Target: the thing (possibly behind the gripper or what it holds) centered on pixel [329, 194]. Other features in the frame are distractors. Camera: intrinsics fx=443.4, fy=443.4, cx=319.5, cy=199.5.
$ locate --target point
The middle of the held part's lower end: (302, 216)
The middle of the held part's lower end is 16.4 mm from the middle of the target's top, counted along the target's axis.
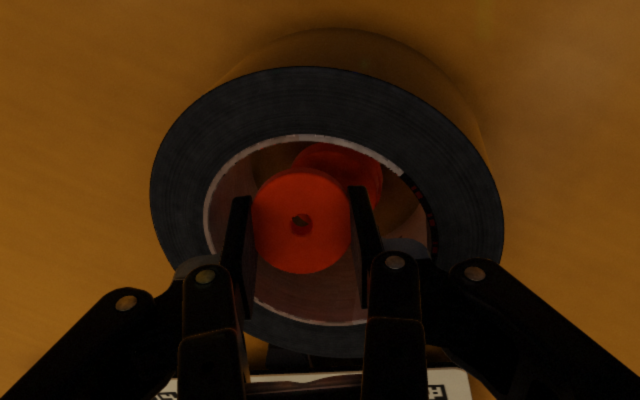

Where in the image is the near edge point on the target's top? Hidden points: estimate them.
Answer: (343, 154)
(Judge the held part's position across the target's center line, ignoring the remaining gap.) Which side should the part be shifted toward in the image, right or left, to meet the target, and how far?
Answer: Right, 7 mm
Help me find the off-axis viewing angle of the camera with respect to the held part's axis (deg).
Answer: 18°
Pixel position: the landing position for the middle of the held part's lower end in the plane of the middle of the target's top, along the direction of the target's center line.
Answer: (310, 192)
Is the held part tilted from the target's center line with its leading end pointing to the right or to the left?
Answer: left
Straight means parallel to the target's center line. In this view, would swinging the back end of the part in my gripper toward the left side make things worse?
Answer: No
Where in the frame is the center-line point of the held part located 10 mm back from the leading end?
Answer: (301, 225)
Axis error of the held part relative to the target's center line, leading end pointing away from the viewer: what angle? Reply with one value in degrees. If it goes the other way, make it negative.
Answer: +20
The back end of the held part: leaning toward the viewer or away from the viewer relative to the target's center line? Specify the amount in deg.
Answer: toward, 20°
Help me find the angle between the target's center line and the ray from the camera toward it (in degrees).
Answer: 33°
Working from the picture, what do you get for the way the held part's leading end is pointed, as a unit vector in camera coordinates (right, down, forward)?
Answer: [-0.03, -0.27, 0.96]
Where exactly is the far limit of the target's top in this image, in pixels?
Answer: (317, 229)
